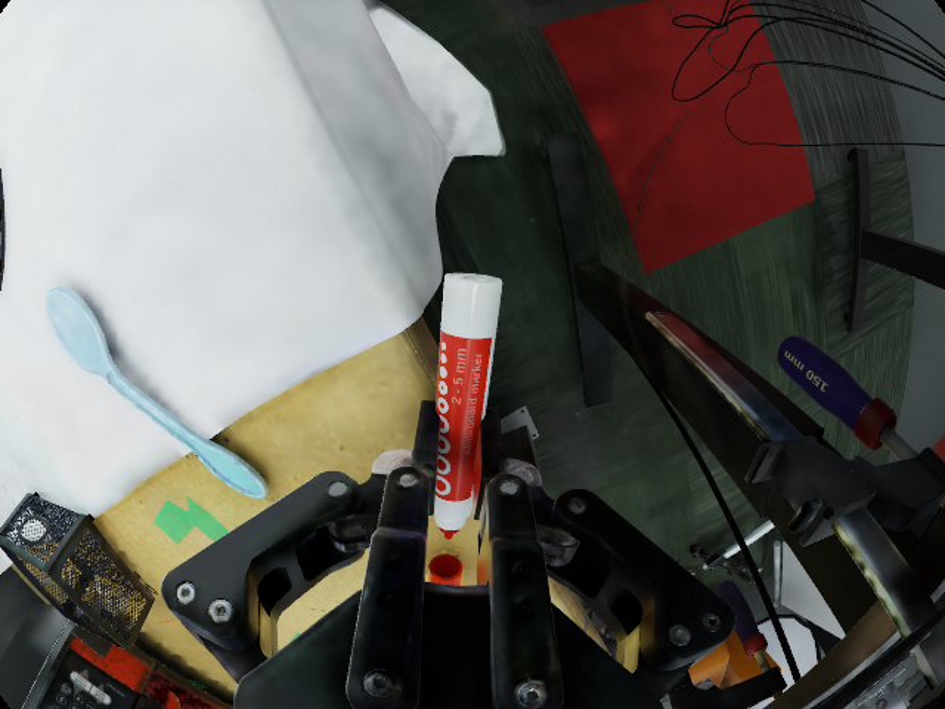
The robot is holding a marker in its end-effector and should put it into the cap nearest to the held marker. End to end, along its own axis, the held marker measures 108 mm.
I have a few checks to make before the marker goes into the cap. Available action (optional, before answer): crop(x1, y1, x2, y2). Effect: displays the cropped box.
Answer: crop(360, 450, 540, 630)
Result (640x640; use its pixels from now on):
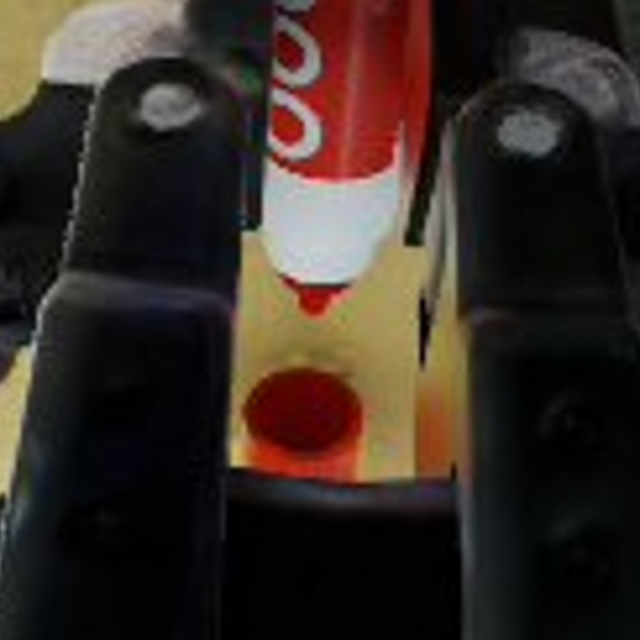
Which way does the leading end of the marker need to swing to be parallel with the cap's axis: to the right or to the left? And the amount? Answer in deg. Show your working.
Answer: Leading end at (313, 306)
30 mm back along its center line: (331, 113)
If it were straight, that would be at (325, 127)
The difference has a component of 4.9 px to the right
At about 9.3 px/mm, that's 4.9 / 9.3 = 0.5 mm
Its tail end leans asin(0.5 / 30) = 1° that way, so its leading end points to the left
=> 1 degree right
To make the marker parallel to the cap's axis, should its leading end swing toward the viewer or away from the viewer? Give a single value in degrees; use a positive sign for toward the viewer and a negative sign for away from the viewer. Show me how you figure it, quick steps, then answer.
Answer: Leading end at (313, 306)
30 mm back along its center line: (331, 113)
If it were straight, that would be at (325, 127)
The difference has a component of 15.3 px away from the viewer
At about 6.1 px/mm, that's 15.3 / 6.1 = 2.5 mm
Its tail end leans asin(2.5 / 30) = 5° that way, so its leading end points toward the viewer
=> -5
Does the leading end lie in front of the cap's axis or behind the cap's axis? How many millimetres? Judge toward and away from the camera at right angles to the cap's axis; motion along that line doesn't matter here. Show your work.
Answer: Leading end at (313, 306), cap at (303, 413)
Gap along the axis ≈ 27.7 mm
Pushed straight in, it lands at (304, 436)
Its miss has a component of 22.9 px toward the viewer
Scale that way ≈ 5.79 px/mm
Offset = 22.9 / 5.79 = 4.0 mm
=> 4.0 mm in front
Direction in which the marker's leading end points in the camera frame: [-0.10, 0.94, 0.32]
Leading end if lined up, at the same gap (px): (312, 282)
